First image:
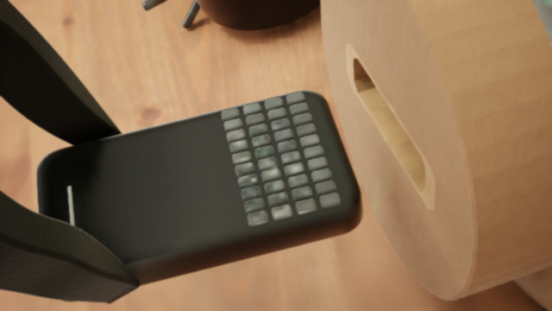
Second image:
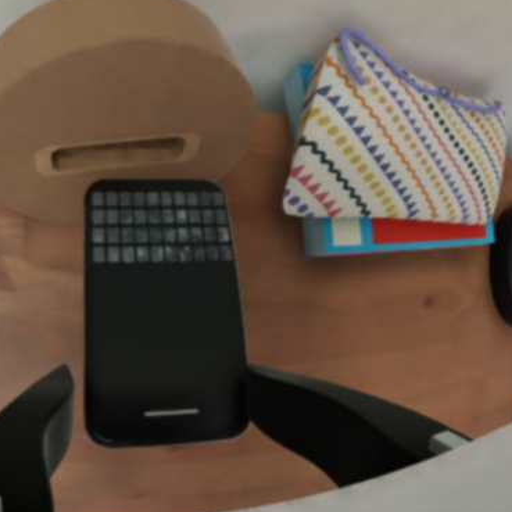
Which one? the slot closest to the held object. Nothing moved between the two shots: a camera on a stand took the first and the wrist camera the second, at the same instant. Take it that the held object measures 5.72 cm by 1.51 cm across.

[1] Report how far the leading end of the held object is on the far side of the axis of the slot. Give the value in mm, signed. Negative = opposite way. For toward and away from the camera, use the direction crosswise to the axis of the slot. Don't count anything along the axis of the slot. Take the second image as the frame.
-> -1.0

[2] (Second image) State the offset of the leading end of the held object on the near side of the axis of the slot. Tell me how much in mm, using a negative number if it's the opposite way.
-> 1.0

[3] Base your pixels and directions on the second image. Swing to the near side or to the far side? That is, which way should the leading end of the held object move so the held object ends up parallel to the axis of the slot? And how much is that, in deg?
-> Far side, 1°

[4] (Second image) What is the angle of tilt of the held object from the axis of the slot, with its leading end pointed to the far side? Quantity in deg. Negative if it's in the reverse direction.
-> -1

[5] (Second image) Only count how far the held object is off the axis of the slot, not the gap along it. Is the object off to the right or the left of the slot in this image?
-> The right

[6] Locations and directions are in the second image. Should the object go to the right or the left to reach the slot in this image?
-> The left

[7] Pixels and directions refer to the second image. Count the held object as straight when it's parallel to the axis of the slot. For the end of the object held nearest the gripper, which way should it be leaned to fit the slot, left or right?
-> right

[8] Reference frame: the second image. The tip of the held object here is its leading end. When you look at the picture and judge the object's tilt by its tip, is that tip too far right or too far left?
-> The tip is too far right.
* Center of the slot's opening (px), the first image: (387, 122)
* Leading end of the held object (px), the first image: (345, 153)
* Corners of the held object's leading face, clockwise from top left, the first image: (325, 90), (364, 195), (366, 221), (328, 115)
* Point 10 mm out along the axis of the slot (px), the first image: (360, 131)
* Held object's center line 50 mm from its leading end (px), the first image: (195, 190)
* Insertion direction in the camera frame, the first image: [0.94, -0.29, 0.17]
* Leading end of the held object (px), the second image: (153, 184)
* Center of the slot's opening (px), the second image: (119, 154)
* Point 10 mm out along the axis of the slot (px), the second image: (123, 172)
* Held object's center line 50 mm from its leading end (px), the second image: (163, 304)
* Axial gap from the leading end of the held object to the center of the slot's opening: 19.7 mm
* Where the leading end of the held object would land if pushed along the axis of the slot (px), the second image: (143, 146)
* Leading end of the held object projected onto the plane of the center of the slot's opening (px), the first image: (400, 135)
